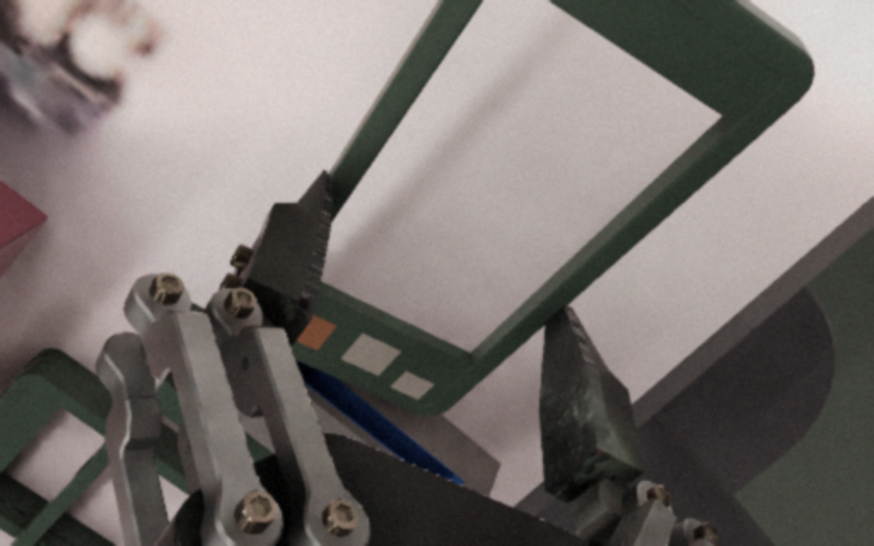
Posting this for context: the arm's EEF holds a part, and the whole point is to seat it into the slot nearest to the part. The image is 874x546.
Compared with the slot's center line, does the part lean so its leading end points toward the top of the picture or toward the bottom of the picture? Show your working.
Leading end at (339, 371)
50 mm back along its center line: (411, 289)
If it were straight, that would be at (426, 323)
The difference has a component of 37.5 px toward the top of the picture
At about 3.39 px/mm, that's 37.5 / 3.39 = 11.1 mm
Its back end leans asin(11.1 / 50) = 13° that way, so its leading end points toward the bottom of the picture
=> down

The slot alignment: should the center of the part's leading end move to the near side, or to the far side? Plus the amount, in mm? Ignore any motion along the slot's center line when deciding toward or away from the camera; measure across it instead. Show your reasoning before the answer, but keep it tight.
Leading end at (339, 371), slot at (369, 419)
Gap along the axis ≈ 5.0 mm
Pushed straight in, it lands at (332, 376)
Its miss has a component of 14.8 px to the near side
Scale that way ≈ 2.42 px/mm
Offset = 14.8 / 2.42 = 6.1 mm
=> far side, 6.1 mm

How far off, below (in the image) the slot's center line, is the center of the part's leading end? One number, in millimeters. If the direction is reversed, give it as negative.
-19.1

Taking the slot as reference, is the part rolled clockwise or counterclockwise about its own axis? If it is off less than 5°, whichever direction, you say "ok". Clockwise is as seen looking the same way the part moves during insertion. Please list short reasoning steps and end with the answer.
Across its leading end, its midline runs from (245, 329) to (427, 410)
Matched to the slot, that would run from (252, 315) to (423, 426)
So it's rolled about 11° counterclockwise
=> counterclockwise

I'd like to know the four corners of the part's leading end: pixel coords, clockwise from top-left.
(248, 321), (428, 402), (425, 419), (241, 338)

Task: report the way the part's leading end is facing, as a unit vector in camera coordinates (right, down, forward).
[-0.51, 0.57, 0.64]

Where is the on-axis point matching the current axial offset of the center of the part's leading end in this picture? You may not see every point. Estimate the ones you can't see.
(377, 416)

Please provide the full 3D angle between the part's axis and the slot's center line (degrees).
13°
